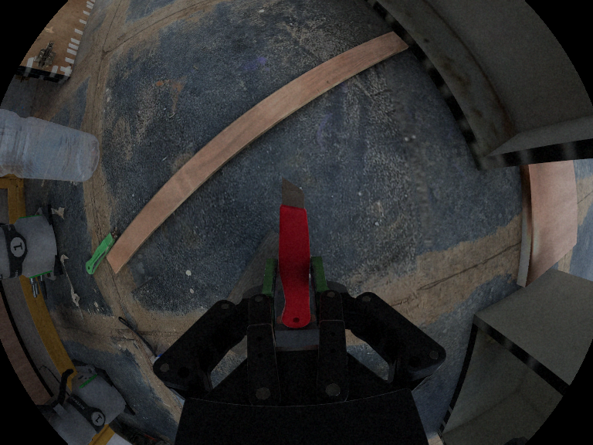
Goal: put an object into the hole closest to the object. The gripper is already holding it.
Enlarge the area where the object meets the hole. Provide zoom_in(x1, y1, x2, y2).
zoom_in(220, 230, 370, 380)
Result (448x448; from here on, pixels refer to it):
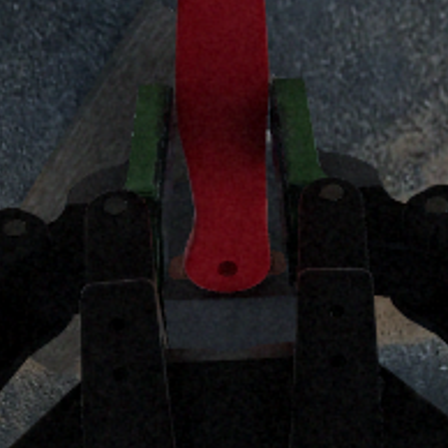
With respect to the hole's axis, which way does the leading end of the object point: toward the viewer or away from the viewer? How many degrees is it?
away, 23°
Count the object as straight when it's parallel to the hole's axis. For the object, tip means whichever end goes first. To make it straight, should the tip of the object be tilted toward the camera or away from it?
The tip should be tilted 23° toward the camera.
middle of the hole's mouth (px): (227, 264)
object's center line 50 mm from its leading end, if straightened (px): (217, 138)
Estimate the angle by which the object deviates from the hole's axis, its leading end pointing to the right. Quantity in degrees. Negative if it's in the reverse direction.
-1
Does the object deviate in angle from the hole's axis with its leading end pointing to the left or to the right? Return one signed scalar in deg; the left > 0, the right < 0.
+1
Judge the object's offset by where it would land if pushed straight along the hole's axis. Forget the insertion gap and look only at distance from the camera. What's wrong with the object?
Too close to the camera.
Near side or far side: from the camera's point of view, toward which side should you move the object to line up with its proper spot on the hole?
Far side
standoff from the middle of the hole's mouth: 1 mm
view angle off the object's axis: 35°
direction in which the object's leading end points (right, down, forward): [0.02, 0.88, 0.47]
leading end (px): (227, 284)
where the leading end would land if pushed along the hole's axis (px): (228, 287)
